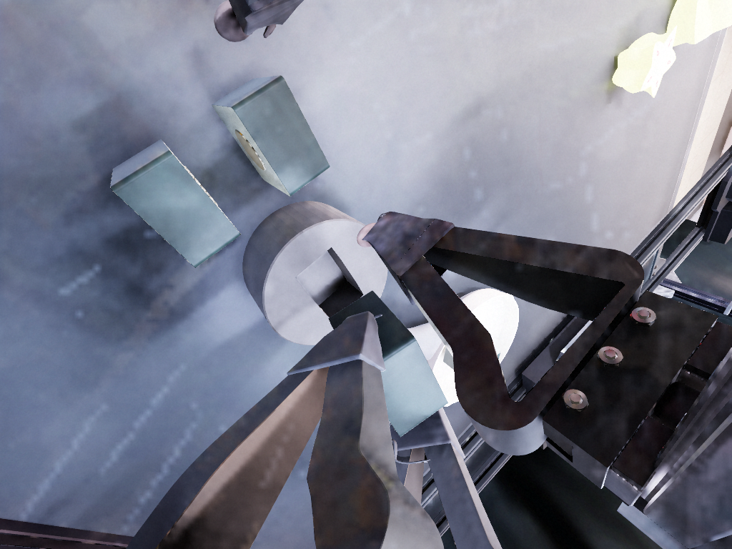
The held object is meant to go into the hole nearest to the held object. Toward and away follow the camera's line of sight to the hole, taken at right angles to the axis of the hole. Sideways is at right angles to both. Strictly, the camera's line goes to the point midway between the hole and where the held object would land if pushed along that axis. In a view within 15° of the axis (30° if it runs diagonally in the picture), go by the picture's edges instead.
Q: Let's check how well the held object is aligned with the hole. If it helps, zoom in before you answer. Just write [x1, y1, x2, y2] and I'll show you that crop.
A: [210, 200, 490, 480]
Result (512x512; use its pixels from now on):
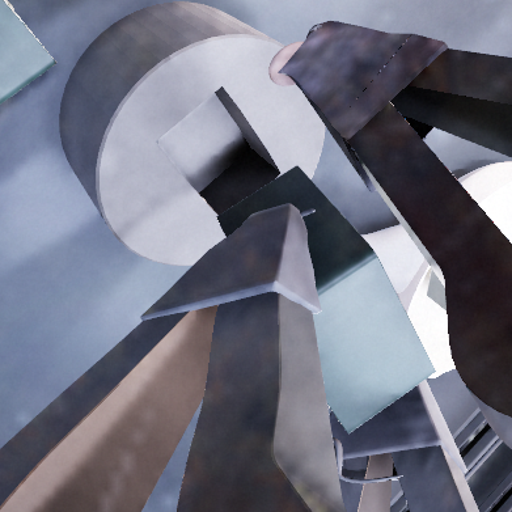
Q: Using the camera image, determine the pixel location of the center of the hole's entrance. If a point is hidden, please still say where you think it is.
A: (224, 158)
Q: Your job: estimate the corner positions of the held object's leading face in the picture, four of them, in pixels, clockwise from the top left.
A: (214, 214), (295, 162), (354, 271), (284, 318)
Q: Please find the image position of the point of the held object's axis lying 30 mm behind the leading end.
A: (345, 327)
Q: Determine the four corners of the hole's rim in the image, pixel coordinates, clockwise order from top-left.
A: (154, 142), (223, 84), (282, 172), (224, 224)
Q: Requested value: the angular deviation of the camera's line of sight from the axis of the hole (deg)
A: 40 degrees
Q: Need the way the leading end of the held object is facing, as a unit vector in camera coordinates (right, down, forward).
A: [-0.35, -0.36, 0.86]
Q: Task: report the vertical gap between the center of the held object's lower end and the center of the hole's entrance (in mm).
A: 37 mm
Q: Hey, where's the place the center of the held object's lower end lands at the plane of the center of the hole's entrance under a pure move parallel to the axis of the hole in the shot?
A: (216, 172)
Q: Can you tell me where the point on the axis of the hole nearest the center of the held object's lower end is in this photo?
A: (299, 228)
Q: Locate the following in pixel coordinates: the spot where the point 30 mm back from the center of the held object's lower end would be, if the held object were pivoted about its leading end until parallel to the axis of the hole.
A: (373, 327)
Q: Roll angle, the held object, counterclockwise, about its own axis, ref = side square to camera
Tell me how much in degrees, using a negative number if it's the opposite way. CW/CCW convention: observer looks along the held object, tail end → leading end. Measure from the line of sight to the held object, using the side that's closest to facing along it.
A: -2
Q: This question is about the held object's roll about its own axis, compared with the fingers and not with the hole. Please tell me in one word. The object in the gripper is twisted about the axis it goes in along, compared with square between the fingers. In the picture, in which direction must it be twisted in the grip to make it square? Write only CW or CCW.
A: CCW
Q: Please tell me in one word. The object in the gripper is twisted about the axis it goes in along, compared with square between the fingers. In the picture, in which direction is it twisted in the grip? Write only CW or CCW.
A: CW
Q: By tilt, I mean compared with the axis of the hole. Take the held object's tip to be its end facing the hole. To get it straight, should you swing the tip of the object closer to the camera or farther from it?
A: closer
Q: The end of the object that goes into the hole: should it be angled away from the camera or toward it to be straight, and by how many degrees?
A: Toward the camera, 12°
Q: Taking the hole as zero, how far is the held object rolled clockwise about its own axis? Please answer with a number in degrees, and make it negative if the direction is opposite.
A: 5
